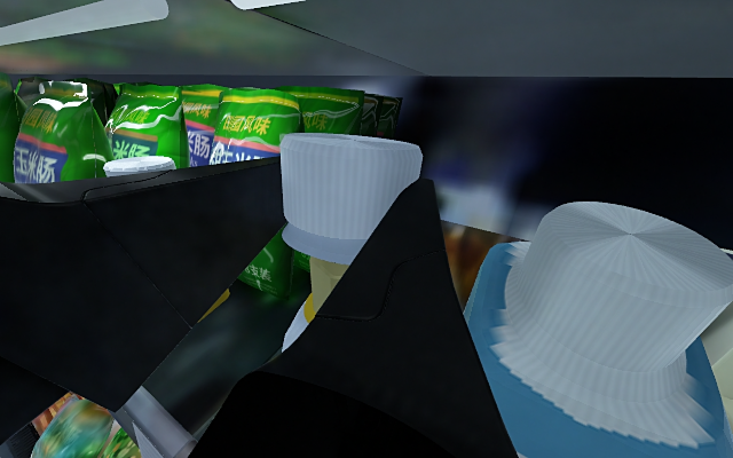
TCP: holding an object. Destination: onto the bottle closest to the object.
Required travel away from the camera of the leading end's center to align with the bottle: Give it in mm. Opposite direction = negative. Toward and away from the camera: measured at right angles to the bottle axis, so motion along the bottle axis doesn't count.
4.7
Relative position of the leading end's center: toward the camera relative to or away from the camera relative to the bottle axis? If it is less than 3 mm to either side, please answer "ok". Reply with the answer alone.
toward
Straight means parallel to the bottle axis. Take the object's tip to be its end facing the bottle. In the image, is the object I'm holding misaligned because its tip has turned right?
No
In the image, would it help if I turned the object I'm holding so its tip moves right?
Yes
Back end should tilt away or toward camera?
toward
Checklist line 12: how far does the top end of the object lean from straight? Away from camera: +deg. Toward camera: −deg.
3°
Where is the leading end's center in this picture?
(348, 230)
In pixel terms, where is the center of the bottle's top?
(355, 252)
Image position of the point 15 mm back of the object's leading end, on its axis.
(351, 182)
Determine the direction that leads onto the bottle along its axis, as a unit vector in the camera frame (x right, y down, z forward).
[-0.04, 0.88, 0.47]
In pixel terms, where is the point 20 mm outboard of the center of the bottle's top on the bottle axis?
(357, 198)
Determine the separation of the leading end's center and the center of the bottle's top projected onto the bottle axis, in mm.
11.1 mm
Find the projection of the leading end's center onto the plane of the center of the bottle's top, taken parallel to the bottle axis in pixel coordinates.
(347, 260)
